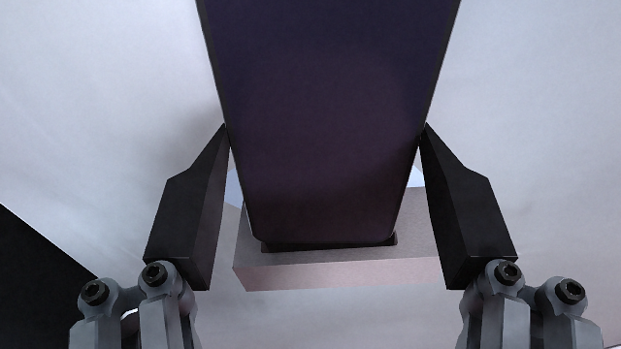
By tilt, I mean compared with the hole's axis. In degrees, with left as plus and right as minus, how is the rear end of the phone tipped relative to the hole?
-6.9°
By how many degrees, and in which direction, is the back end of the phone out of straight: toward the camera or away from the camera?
1.8°, toward the camera
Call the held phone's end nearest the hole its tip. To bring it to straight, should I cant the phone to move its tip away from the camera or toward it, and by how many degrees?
Tip toward the camera, 1.8°
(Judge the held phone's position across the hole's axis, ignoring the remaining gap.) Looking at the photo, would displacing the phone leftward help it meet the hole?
No
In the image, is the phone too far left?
Yes
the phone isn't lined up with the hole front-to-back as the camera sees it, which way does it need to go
back, away from the camera
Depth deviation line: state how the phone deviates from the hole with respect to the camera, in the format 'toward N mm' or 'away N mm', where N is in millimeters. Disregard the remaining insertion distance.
toward 2.4 mm
